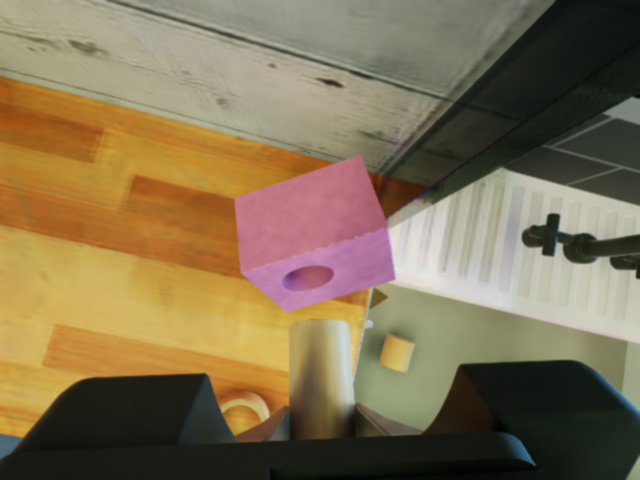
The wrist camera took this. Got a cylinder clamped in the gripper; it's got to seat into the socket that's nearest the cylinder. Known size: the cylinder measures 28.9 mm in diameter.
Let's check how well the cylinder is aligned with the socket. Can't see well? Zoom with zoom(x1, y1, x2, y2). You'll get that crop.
zoom(140, 150, 470, 480)
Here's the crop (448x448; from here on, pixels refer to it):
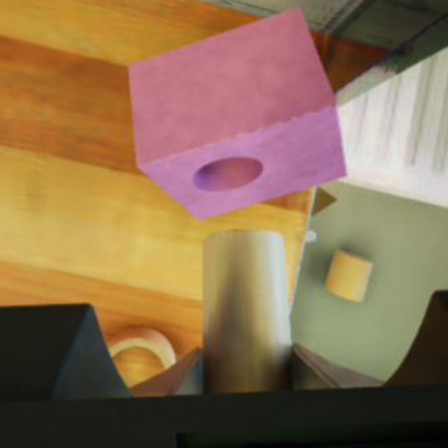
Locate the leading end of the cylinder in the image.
(242, 237)
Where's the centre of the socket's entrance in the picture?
(227, 175)
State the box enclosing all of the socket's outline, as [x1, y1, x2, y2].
[191, 156, 263, 191]
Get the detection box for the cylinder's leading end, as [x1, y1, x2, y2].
[202, 228, 282, 245]
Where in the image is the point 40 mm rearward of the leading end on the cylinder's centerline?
(247, 363)
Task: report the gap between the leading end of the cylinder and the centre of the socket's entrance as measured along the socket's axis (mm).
31.2 mm
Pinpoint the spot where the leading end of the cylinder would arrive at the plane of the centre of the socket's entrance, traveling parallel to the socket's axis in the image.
(227, 161)
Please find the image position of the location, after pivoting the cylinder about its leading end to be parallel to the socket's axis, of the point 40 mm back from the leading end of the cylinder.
(268, 360)
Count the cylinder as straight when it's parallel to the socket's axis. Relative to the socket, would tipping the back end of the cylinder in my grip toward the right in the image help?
Yes
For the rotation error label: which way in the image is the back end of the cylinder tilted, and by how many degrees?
Left, 10°
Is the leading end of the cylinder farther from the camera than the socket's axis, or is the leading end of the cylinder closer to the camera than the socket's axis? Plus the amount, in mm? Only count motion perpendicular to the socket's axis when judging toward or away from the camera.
closer, 11.9 mm
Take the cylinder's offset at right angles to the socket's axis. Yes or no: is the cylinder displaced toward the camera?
Yes
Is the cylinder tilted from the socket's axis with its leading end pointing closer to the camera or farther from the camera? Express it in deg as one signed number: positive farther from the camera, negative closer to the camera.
-6
